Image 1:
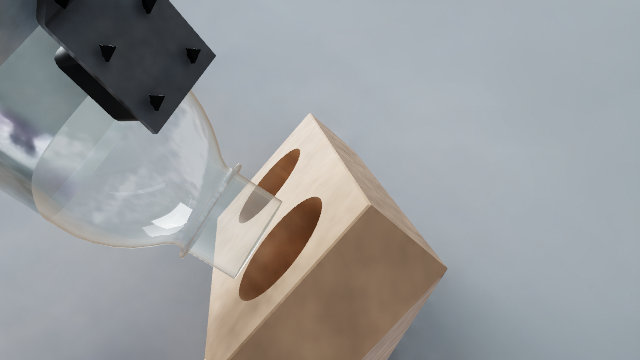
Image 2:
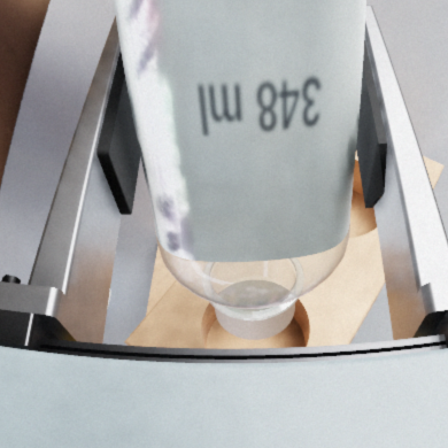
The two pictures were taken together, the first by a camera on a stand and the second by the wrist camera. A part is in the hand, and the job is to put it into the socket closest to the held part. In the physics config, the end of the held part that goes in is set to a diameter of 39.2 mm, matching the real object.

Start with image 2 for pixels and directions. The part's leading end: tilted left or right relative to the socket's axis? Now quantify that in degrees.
Right, 1°

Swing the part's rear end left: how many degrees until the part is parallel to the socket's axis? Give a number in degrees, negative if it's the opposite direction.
-1

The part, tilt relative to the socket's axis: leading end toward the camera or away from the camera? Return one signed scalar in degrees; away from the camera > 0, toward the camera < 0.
-14

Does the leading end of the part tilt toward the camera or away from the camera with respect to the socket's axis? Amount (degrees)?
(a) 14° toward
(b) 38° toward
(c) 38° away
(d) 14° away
a

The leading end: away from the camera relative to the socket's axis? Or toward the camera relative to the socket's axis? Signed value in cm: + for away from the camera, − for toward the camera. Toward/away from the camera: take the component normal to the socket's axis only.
0.8

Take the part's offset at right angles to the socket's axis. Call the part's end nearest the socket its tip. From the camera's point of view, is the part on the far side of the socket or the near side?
The far side
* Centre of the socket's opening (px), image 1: (279, 247)
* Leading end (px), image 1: (258, 239)
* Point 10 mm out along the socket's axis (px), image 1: (257, 230)
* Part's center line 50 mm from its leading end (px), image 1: (139, 166)
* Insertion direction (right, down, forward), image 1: [0.74, 0.61, 0.28]
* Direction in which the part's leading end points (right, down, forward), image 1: [0.85, 0.53, 0.07]
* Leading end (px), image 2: (254, 306)
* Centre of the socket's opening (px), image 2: (255, 327)
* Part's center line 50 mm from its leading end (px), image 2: (250, 228)
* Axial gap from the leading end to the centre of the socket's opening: 0.6 cm
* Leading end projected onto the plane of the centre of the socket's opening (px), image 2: (255, 311)
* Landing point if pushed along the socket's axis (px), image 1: (270, 249)

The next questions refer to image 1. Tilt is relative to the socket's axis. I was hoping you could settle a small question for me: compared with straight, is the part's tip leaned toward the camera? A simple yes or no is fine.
Yes

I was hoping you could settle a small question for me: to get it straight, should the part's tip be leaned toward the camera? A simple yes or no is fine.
No
